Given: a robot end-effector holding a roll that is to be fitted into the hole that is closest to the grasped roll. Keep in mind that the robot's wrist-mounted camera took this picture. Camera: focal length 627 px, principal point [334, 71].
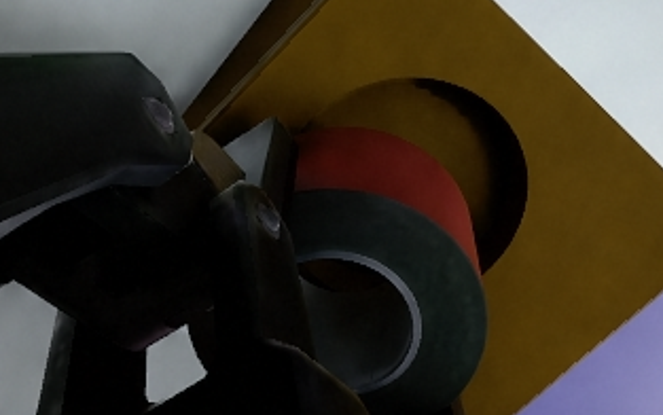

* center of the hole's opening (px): [403, 196]
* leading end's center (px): [345, 239]
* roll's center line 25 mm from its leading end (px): [334, 323]
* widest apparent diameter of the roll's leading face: 250 px
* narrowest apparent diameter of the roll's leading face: 214 px
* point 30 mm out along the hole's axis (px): [424, 277]
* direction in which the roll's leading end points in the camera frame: [0.09, -0.32, 0.94]
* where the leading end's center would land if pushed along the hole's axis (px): [344, 225]
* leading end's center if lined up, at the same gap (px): [406, 209]
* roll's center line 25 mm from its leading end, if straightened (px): [348, 315]
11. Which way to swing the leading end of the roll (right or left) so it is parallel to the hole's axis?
left
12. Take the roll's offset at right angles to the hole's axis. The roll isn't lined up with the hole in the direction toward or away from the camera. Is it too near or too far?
Too far
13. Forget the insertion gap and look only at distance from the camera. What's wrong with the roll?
Too far from the camera.
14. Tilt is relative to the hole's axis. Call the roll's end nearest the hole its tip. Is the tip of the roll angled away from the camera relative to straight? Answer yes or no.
no
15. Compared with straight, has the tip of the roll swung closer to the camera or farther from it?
closer
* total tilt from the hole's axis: 7°
